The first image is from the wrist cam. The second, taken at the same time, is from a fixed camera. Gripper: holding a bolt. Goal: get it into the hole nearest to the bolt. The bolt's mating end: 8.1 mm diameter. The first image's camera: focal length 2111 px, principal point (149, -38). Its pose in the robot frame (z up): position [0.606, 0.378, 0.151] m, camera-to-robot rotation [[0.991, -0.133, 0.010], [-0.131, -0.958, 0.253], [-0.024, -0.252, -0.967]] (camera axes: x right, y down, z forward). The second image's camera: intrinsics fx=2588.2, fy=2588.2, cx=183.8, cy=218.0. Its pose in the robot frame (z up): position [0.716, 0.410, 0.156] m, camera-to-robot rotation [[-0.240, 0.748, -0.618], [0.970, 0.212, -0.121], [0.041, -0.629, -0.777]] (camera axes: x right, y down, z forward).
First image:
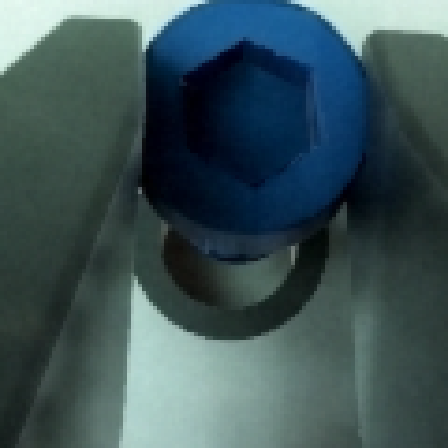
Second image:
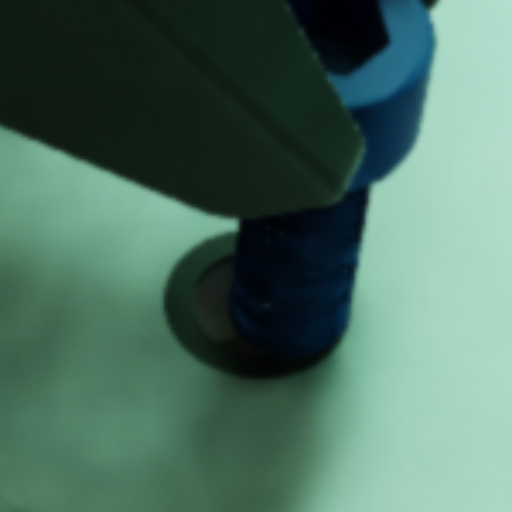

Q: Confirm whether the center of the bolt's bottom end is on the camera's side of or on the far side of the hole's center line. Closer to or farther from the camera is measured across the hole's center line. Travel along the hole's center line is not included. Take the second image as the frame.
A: Camera's side
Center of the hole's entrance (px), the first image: (228, 239)
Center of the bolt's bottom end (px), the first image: (237, 200)
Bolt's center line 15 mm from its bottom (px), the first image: (243, 158)
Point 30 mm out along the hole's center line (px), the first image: (235, 164)
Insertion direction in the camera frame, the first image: [0.02, 0.25, 0.97]
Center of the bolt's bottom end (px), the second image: (288, 311)
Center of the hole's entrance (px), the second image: (257, 302)
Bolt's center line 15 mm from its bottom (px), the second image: (308, 170)
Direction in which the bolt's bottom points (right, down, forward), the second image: [-0.05, 0.62, 0.78]
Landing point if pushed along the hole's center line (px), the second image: (287, 319)
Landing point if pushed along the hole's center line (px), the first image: (237, 202)

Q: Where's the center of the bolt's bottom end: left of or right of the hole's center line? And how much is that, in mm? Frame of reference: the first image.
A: 0.6 mm right
